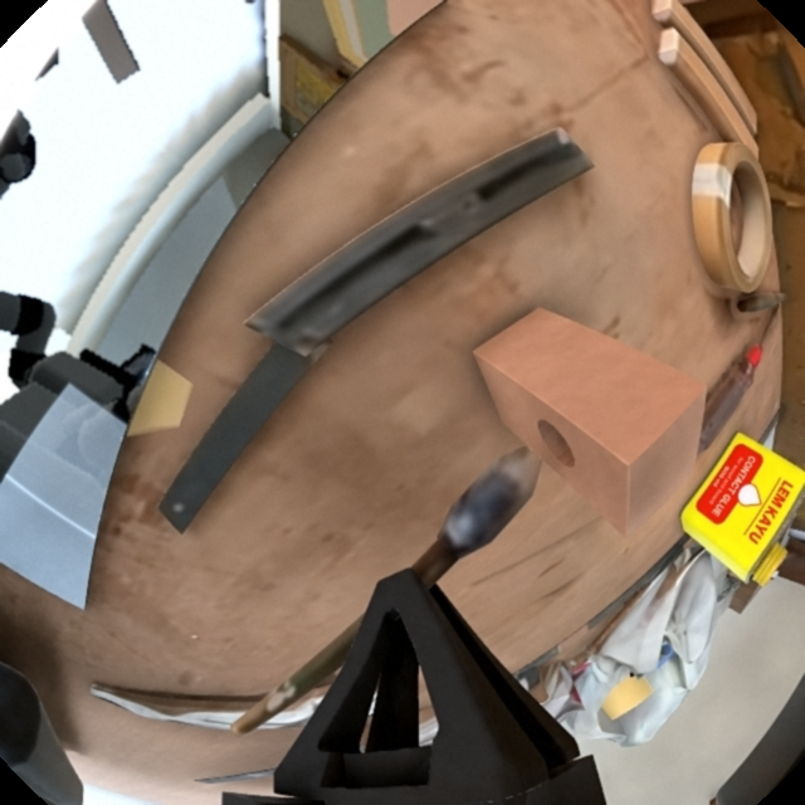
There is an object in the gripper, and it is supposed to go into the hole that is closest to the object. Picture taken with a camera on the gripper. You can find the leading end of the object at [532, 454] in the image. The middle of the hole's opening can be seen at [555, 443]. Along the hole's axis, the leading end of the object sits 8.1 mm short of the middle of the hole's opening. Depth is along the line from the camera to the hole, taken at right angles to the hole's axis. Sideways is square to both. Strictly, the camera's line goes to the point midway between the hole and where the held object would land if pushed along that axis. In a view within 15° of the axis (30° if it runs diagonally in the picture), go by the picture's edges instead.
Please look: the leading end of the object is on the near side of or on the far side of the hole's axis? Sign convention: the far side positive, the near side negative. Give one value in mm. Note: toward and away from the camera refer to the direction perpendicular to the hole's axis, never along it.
2.6

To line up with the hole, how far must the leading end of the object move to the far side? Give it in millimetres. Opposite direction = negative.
-2.6

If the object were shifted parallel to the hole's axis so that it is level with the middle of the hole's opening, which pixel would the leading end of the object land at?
[550, 440]

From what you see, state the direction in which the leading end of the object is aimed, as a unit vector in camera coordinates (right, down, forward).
[0.69, -0.72, 0.12]

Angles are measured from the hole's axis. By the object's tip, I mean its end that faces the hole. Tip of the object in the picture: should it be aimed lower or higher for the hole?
lower

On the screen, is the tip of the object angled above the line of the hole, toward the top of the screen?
Yes

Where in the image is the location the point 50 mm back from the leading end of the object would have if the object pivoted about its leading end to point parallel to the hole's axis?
[407, 540]

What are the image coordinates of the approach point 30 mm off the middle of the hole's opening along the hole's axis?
[482, 497]

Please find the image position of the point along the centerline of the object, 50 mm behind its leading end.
[430, 567]

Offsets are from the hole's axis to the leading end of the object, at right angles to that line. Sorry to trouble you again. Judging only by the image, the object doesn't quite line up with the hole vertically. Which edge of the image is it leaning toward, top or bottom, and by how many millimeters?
Top, 1.9 mm

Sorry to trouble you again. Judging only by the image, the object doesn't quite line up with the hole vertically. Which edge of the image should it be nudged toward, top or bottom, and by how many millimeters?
Bottom, 1.9 mm

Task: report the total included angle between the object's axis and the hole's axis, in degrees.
13 degrees
